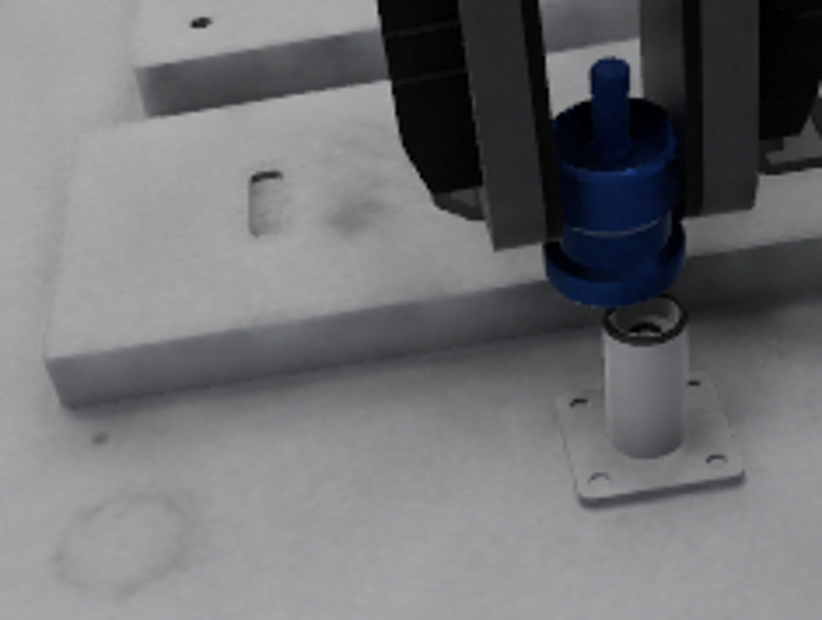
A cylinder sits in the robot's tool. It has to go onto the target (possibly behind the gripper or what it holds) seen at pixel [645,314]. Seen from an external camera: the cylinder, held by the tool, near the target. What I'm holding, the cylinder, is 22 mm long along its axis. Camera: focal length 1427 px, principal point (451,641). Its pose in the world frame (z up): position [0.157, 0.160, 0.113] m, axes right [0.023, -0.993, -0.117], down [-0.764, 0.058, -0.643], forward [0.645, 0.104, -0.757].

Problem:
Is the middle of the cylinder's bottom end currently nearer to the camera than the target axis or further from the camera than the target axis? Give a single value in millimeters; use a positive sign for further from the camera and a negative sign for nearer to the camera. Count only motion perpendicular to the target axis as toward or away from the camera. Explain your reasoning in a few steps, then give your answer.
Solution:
Bottom at (614,264), target at (645,314)
Gap along the axis ≈ 1.0 mm
Pushed straight on, it lands at (614,272)
Its miss has a component of 43.7 px further from the camera
Scale that way ≈ 6.03 px/mm
Offset = 43.7 / 6.03 = 7.2 mm
Answer: 7.2

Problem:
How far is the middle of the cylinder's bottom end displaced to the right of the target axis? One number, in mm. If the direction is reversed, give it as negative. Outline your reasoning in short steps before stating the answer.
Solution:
Bottom at (614,264), target at (645,314)
Gap along the axis ≈ 1.0 mm
Pushed straight on, it lands at (614,272)
Its miss has a component of 29.1 px to the left
Scale that way ≈ 9.96 px/mm
Offset = 29.1 / 9.96 = 2.9 mm
Answer: -2.9

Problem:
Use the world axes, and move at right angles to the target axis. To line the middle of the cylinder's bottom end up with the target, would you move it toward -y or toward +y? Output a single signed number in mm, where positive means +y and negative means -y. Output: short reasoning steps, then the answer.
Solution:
Move to the right ≈ 2.9 mm, along [-0.04, -1.00, 0.00]
Move further from the camera ≈ -7.3 mm, along [1.00, -0.04, 0.00]
y: 2.9 × -1.0 + -7.3 × -0.04 = -2.6 mm
Answer: -2.6

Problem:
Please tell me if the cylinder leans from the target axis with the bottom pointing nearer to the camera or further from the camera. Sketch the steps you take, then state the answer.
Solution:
If it were straight, the cylinder would be seen about 55° from end-on
It's seen about 51° from end-on
Its back end leans 55 - 51 = 4° nearer to the camera, so its bottom points further from the camera
Answer: further

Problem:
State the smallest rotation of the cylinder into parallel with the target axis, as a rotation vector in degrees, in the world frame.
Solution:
[0, 4, 0]

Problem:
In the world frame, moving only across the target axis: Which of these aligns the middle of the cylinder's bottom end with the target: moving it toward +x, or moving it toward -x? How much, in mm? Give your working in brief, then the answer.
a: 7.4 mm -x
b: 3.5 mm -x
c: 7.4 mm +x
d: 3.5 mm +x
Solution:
Move to the right ≈ 2.9 mm, along [-0.04, -1.00, 0.00]
Move further from the camera ≈ -7.3 mm, along [1.00, -0.04, 0.00]
x: 2.9 × -0.04 + -7.3 × 1.0 = -7.4 mm
Answer: a

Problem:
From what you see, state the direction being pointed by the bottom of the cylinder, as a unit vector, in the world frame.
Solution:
[0.07, 0.01, -1.00]

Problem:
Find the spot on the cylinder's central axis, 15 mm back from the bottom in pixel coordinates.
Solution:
(611,136)

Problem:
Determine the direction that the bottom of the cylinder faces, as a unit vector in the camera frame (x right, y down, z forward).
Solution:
[0.11, 0.59, 0.80]

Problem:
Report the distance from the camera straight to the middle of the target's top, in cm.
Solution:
14.7 cm

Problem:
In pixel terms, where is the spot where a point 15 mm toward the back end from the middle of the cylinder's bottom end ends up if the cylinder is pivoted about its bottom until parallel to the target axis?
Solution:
(609,130)

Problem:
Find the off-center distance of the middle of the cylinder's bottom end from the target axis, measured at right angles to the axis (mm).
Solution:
7.8 mm
